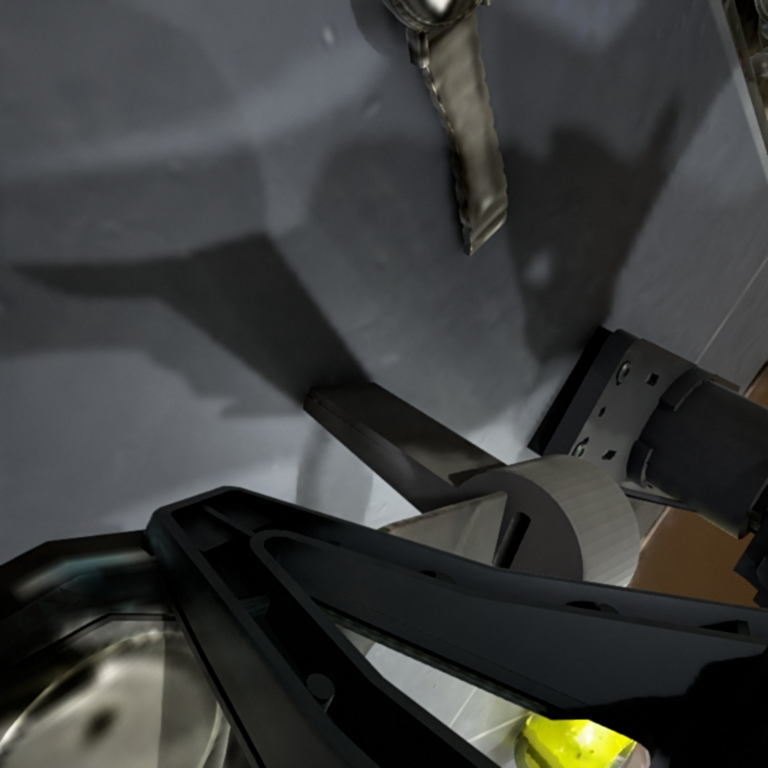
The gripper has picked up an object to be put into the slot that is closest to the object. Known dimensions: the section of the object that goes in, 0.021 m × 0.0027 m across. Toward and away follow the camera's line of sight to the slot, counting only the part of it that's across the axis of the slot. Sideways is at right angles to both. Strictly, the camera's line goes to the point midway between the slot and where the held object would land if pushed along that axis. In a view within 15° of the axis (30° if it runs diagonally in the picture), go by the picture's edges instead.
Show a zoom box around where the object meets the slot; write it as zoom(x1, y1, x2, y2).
zoom(370, 390, 600, 620)
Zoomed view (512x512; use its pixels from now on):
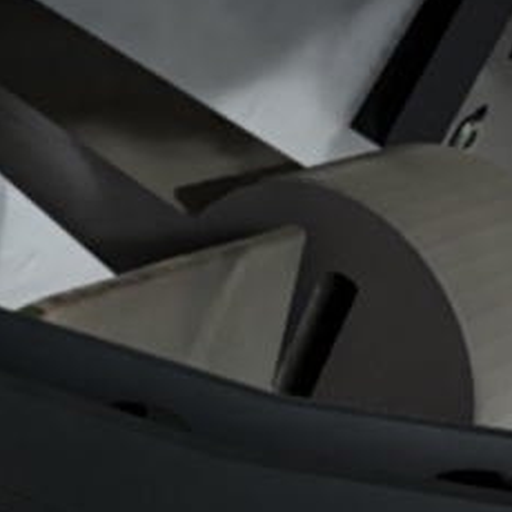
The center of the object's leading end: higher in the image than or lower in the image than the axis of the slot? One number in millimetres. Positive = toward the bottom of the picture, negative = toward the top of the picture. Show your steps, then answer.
Leading end at [278, 322], slot at [302, 367]
Gap along the axis ≈ 1.5 mm
Pushed straight in, it lands at [287, 319]
Its miss has a component of 50.2 px toward the top of the picture
Scale that way ≈ 10.32 px/mm
Offset = 50.2 / 10.32 = 4.9 mm
Answer: -4.9
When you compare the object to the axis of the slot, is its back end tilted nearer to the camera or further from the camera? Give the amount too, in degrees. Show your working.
Leading end at [278, 322]
10 mm back along its center line: [225, 344]
If it were straight, that would be at [219, 344]
The difference has a component of 5.5 px nearer to the camera
At about 8.15 px/mm, that's 5.5 / 8.15 = 0.7 mm
Its back end leans asin(0.7 / 10) = 4° that way, so its leading end points further from the camera
Answer: nearer, 4 degrees
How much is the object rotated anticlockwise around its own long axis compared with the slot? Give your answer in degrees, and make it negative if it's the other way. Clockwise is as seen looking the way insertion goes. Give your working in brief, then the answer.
Across its leading end, its midline runs from [259, 416] to [298, 226]
Matched to the slot, that would run from [240, 404] to [318, 236]
So it's rolled about 13° anticlockwise
Answer: +13
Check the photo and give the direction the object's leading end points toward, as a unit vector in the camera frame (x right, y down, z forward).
[0.63, -0.04, 0.78]
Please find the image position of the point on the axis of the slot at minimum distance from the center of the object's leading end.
[293, 370]
